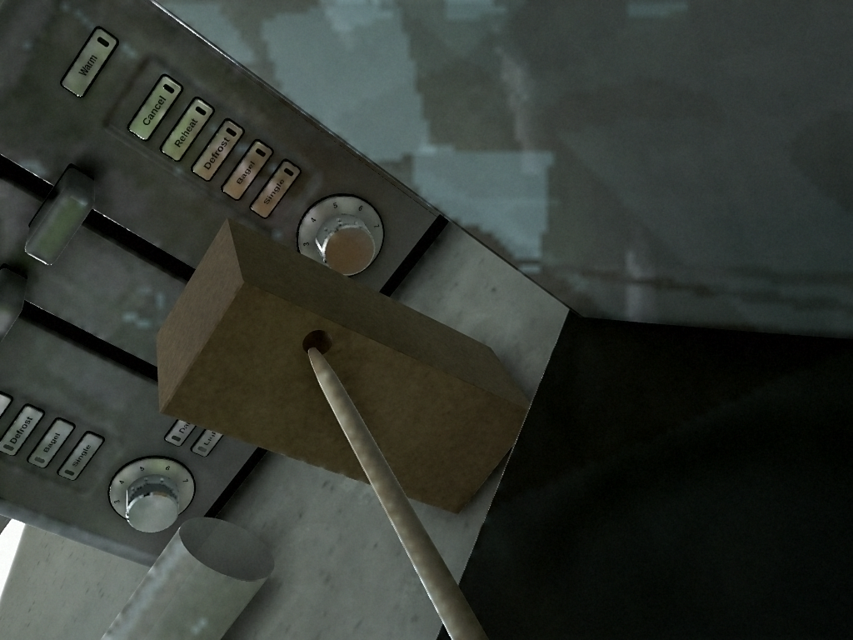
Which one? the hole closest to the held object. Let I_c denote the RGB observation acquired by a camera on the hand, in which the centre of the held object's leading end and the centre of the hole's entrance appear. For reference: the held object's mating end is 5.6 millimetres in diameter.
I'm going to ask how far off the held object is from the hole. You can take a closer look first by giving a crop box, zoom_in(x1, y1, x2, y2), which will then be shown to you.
zoom_in(260, 320, 360, 420)
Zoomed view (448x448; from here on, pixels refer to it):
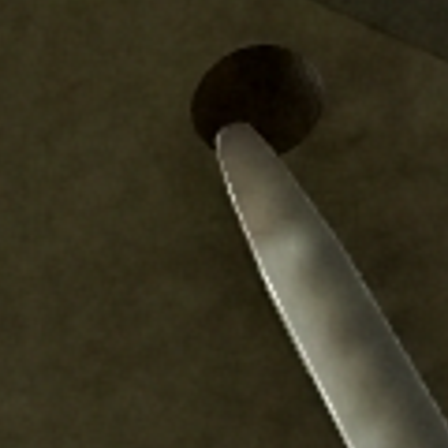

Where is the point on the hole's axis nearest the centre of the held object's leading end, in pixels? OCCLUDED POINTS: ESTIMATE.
(261, 113)

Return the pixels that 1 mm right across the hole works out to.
15.8

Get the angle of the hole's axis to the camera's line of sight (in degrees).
33

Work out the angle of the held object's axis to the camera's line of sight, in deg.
39

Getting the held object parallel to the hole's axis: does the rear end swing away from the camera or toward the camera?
toward

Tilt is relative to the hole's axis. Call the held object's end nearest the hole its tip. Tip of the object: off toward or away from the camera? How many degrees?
Toward, 6°

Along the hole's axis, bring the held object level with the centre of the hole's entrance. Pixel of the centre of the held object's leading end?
(228, 123)

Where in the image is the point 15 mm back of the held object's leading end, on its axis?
(307, 271)

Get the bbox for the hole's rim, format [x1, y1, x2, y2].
[191, 44, 324, 161]

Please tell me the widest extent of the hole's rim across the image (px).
137

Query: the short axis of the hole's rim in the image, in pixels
113

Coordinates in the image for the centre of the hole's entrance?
(258, 103)

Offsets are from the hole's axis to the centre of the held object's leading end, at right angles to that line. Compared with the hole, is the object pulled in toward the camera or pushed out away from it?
Pushed out

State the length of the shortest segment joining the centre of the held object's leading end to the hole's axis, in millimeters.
2.3
